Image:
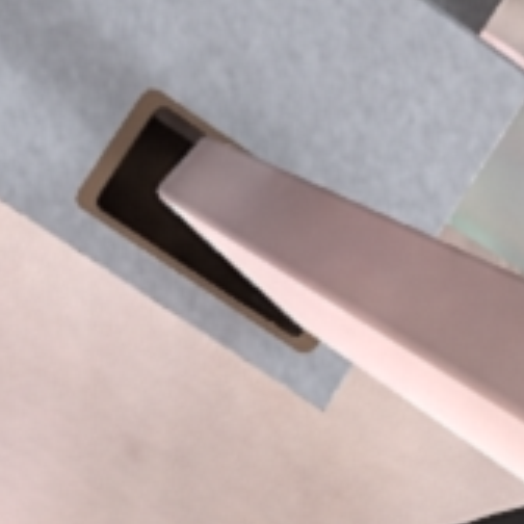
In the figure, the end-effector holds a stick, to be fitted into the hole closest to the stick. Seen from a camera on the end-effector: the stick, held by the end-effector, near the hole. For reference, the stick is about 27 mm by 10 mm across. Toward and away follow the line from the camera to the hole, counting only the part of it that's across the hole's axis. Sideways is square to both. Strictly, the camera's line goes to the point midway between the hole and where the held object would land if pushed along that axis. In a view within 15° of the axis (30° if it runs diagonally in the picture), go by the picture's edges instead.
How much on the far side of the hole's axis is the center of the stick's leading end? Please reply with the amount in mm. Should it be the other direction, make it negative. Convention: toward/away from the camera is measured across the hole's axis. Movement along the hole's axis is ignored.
+3.4
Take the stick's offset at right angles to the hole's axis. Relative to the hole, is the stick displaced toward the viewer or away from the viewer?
Away from the viewer
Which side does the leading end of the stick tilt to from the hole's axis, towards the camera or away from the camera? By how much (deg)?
0°
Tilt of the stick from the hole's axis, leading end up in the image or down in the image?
Up
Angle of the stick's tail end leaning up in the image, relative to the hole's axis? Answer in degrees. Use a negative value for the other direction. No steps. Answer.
-2
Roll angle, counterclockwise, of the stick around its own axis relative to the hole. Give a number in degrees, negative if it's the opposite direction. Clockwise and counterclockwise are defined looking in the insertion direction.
-9
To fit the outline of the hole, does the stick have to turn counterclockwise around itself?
Yes
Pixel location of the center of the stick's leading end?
(256, 232)
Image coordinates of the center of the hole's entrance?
(230, 222)
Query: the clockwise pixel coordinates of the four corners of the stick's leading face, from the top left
(207, 132), (357, 272), (305, 331), (153, 191)
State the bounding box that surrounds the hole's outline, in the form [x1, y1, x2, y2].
[92, 101, 363, 341]
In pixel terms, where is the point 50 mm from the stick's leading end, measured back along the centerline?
(364, 295)
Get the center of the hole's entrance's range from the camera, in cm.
30.5 cm
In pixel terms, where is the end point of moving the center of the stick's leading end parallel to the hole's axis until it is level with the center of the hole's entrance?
(254, 231)
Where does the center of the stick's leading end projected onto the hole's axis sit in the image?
(232, 224)
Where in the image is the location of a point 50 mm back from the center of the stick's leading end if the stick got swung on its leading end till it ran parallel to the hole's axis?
(372, 283)
